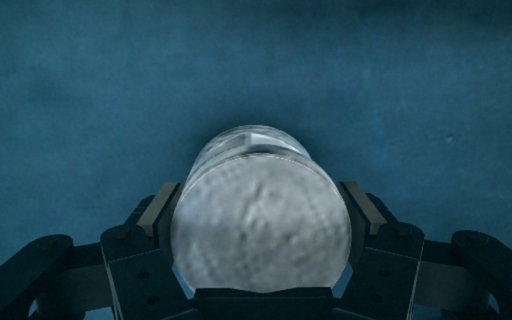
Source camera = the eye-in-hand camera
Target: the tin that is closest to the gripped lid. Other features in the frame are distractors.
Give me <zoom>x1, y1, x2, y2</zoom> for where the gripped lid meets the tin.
<zoom>70, 10, 380, 320</zoom>
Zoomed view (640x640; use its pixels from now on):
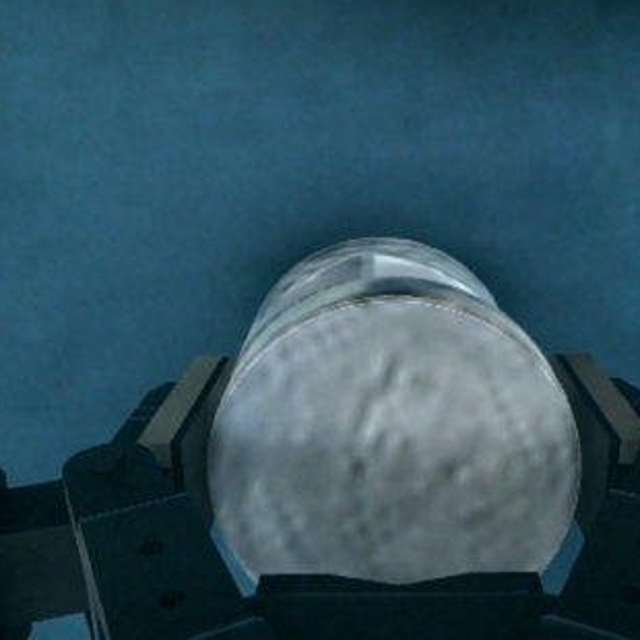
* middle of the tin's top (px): [380, 432]
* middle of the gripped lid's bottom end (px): [393, 448]
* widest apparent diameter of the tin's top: 320 px
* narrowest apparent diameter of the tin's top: 286 px
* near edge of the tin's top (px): [375, 277]
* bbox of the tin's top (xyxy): [222, 280, 539, 568]
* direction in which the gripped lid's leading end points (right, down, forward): [0.00, -0.22, 0.98]
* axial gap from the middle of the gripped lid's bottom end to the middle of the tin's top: 5.8 mm
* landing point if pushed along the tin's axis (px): [392, 433]
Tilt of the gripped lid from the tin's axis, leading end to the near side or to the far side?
far side
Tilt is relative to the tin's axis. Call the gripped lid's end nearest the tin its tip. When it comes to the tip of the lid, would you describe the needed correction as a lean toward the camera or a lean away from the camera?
Toward
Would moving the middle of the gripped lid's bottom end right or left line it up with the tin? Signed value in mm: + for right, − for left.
-2.3
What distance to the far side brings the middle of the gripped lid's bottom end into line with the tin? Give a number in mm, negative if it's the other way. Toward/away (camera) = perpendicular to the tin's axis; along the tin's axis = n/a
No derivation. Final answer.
-0.2
